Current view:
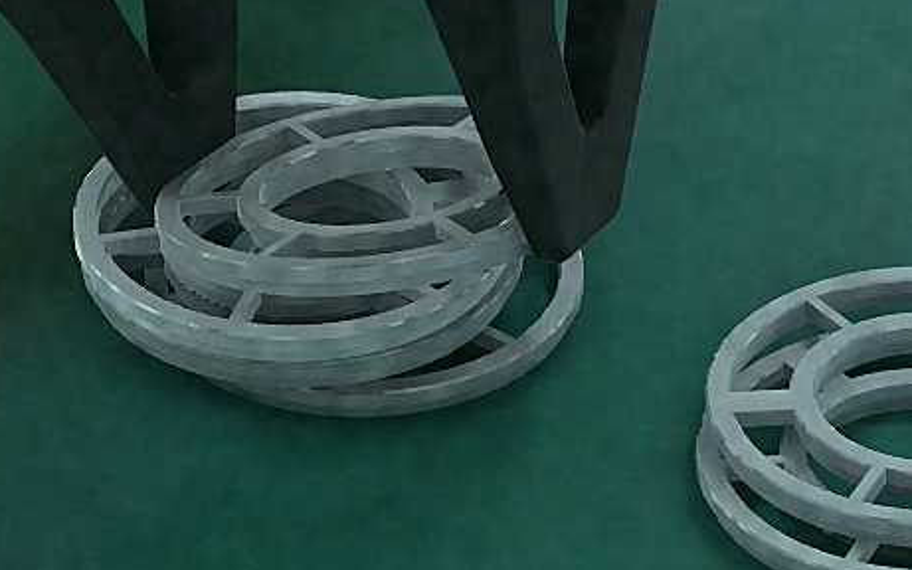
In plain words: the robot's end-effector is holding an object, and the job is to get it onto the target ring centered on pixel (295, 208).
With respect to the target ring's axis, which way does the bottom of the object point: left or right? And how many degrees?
right, 7°
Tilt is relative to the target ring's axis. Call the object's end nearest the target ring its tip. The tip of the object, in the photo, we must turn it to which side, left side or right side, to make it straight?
left
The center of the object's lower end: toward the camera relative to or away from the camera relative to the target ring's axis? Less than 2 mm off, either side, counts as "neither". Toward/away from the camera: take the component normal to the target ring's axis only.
toward
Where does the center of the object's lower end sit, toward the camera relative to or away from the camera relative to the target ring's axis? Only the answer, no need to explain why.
toward
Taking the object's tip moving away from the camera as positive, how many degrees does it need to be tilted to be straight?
12°
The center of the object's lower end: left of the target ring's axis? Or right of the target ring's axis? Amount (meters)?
right, 0.0103 m
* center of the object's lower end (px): [383, 214]
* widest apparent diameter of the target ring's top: 447 px
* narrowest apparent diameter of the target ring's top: 242 px
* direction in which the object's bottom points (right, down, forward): [0.14, 0.92, 0.37]
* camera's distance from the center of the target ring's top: 90.0 cm
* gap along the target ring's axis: 0.0077 m
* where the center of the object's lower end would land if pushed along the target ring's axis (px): [384, 269]
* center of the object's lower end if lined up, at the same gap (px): [294, 154]
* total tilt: 14°
